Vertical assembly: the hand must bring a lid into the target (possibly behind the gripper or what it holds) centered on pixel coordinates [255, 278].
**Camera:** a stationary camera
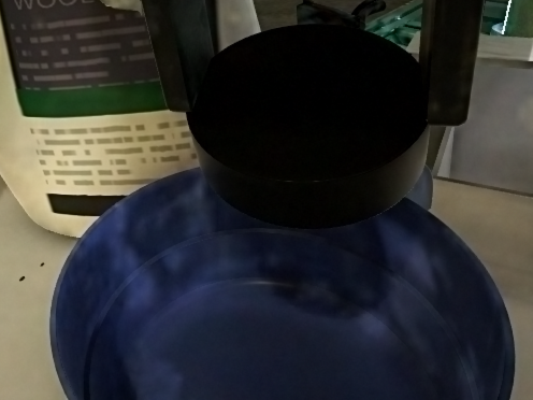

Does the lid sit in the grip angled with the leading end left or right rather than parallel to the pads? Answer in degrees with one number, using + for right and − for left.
0

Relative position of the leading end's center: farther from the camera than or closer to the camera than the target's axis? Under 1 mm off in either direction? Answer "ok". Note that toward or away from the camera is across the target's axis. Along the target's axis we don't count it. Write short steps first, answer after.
Leading end at x=303, y=138, target at x=255, y=278
Gap along the axis ≈ 36.3 mm
Pushed straight in, it lands at x=308, y=258
Its miss has a component of 21.1 px farther from the camera
Scale that way ≈ 2.92 px/mm
Offset = 21.1 / 2.92 = 7.2 mm
Final answer: farther

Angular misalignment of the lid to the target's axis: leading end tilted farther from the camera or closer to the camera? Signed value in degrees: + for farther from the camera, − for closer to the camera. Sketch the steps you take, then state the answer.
Leading end at x=303, y=138
10 mm back along its center line: x=300, y=107
If it were straight, that would be at x=302, y=99
The difference has a component of 5.6 px closer to the camera
At about 2.18 px/mm, that's 5.6 / 2.18 = 2.6 mm
Its tail end leans asin(2.6 / 10) = 15° that way, so its leading end points farther from the camera
Final answer: +15
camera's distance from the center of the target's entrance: 14.5 cm
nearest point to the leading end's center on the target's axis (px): x=243, y=158
